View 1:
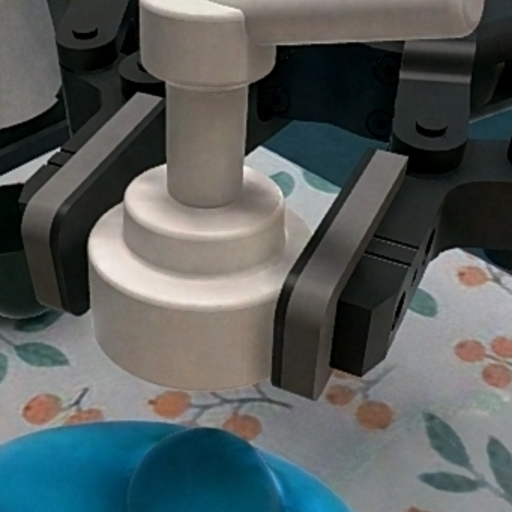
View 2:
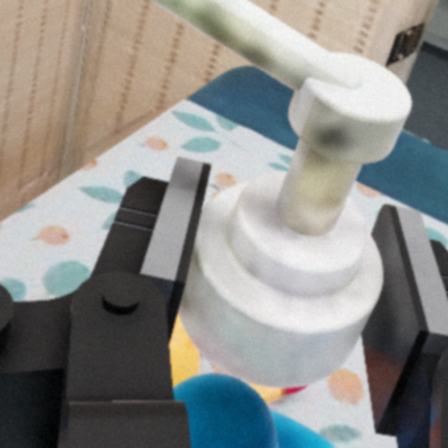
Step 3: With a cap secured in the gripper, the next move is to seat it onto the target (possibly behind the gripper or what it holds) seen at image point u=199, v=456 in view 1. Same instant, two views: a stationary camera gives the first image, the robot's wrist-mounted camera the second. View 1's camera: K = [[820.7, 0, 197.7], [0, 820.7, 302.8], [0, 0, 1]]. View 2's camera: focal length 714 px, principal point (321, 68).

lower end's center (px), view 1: (201, 321)
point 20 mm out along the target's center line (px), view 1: (194, 384)
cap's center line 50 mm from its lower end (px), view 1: (207, 17)
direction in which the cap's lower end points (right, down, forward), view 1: [-0.01, 0.81, 0.59]
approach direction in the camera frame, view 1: [0.05, 0.74, 0.67]
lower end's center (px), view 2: (268, 304)
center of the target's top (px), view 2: (227, 400)
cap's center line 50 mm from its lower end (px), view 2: (353, 98)
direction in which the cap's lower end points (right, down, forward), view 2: [-0.31, 0.82, 0.49]
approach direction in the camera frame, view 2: [-0.31, 0.87, 0.38]
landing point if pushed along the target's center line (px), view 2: (225, 415)
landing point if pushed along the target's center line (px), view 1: (208, 441)

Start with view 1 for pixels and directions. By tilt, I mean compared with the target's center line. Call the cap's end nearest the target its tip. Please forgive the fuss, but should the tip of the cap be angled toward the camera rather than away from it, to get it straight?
No

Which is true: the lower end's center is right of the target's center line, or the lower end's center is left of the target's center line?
right

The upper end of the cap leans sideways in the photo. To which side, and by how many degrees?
Right, 4°

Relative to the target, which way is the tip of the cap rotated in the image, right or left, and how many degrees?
Left, 4 degrees

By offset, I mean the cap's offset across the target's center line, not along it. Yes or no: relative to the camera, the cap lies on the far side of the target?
Yes
